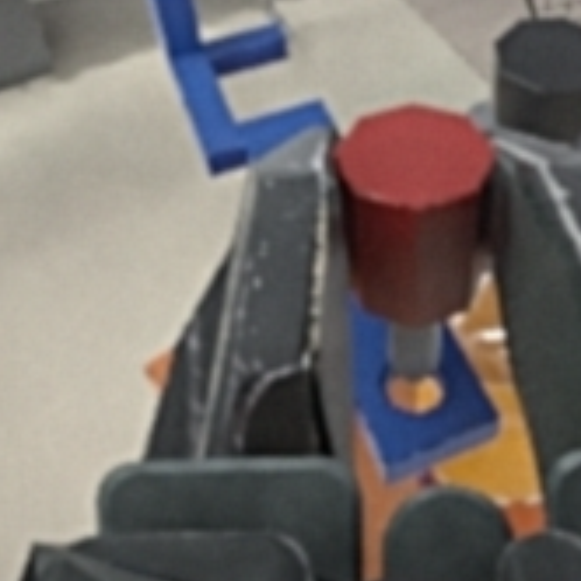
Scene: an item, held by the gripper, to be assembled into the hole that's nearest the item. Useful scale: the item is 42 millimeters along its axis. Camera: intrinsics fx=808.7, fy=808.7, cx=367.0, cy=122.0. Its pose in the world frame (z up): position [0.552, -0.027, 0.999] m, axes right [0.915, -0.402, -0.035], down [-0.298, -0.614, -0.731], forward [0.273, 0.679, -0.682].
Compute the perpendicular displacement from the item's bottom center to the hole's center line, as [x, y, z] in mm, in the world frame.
[0.2, 0.0, 0.0]

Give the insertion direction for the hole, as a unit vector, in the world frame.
[0.00, 0.00, -1.00]

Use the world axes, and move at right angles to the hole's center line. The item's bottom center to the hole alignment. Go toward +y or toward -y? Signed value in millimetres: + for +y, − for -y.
0.0

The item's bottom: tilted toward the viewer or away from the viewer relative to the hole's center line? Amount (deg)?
toward, 5 degrees

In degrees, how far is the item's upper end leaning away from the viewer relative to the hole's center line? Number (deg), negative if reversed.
+5

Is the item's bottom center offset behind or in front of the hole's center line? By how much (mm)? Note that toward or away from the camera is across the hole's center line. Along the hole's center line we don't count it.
in front, 0.1 mm

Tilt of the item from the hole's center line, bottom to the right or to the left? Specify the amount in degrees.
0 degrees

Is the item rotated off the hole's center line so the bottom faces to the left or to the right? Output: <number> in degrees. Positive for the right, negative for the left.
0
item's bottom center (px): [413, 372]
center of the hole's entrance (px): [414, 380]
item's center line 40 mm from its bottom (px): [414, 163]
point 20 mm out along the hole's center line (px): [415, 301]
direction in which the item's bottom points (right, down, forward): [0.03, 0.78, 0.62]
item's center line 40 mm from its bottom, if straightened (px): [415, 183]
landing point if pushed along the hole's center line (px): [413, 381]
